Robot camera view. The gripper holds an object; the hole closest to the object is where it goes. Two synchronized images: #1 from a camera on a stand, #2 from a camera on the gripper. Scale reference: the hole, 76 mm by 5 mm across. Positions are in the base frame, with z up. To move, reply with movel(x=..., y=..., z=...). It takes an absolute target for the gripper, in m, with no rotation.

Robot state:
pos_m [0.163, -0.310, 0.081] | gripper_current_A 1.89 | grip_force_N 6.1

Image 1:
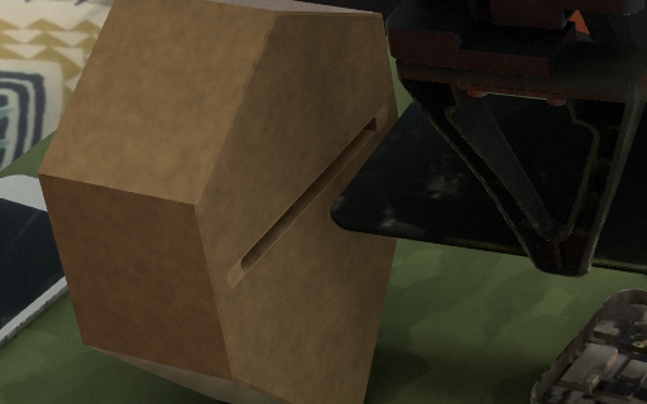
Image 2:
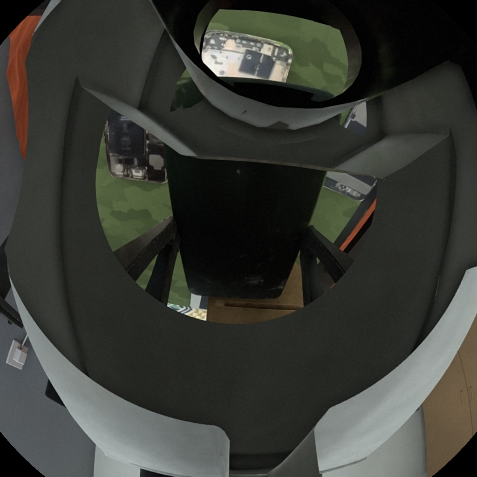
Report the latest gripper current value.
1.89 A
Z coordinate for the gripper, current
0.081 m
